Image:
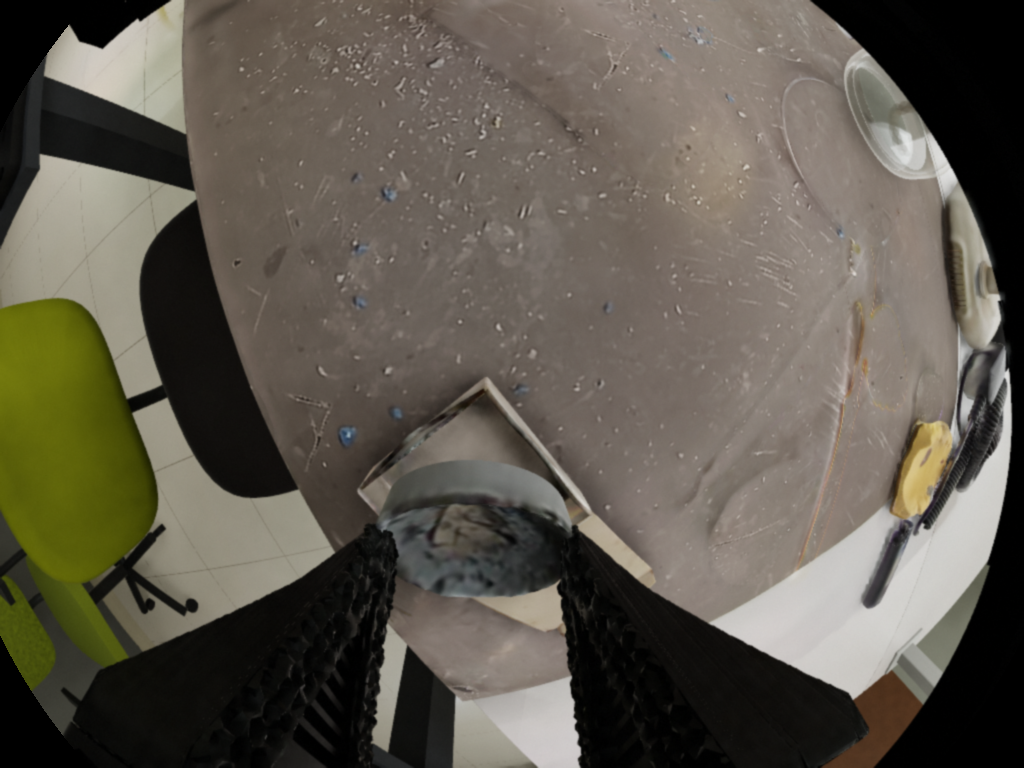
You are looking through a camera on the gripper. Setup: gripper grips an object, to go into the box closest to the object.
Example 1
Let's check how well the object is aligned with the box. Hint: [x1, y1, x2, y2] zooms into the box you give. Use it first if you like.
[310, 270, 660, 620]
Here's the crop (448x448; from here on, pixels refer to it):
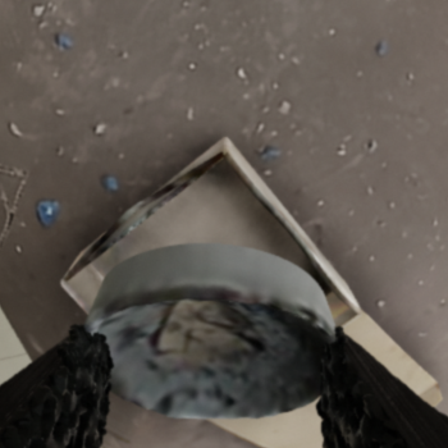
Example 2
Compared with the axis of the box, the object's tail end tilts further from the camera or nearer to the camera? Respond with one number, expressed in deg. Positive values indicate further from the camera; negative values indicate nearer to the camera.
22.4
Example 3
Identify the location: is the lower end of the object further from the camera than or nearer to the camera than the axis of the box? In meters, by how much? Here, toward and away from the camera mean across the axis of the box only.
0.0031 m nearer
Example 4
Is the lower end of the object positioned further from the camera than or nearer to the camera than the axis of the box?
Nearer
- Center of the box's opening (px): (212, 304)
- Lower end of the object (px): (211, 319)
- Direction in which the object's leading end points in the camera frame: [-0.04, -0.57, 0.82]
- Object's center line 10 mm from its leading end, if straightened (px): (210, 346)
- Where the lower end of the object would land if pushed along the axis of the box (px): (212, 293)
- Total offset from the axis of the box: 0.0031 m
